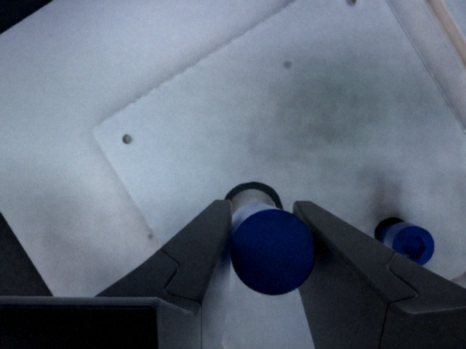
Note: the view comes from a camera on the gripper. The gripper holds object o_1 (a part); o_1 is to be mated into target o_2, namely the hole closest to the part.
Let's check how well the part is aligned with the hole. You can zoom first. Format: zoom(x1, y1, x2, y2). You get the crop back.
zoom(170, 140, 350, 320)
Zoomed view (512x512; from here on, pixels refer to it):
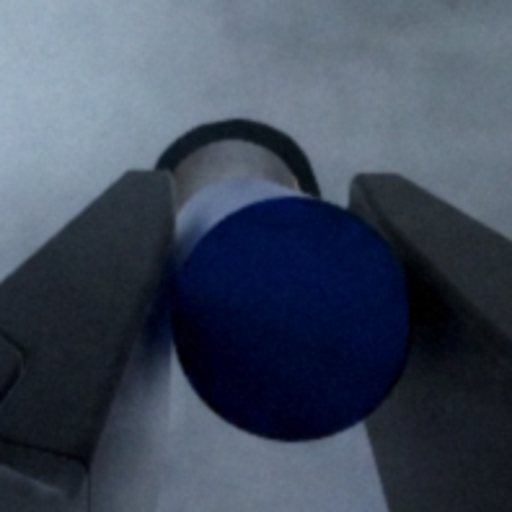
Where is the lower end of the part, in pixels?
(243, 252)
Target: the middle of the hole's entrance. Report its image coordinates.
(232, 209)
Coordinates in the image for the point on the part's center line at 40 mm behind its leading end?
(277, 298)
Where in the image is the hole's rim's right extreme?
(302, 209)
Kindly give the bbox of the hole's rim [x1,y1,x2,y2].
[162, 139, 301, 278]
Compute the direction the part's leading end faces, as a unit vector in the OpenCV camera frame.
[-0.01, 0.04, 1.00]
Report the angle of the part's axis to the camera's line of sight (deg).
6°
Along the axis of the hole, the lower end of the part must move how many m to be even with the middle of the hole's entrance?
Unclear when looking along the axis: probably 0.0180 to 0.0340 m. A look from the side would settle it.
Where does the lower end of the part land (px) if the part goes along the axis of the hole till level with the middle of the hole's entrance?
(239, 224)
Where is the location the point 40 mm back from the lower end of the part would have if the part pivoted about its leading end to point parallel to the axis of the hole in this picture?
(257, 346)
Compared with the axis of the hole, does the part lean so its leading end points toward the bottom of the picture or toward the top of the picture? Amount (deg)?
down, 5°
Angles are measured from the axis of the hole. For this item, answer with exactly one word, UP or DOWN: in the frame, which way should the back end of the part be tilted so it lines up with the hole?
DOWN
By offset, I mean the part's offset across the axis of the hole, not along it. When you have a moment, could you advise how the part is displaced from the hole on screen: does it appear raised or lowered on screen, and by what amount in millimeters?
Lowered, 1.8 mm
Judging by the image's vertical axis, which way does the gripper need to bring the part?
Up
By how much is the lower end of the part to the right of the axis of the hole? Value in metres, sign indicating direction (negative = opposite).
+0.0008
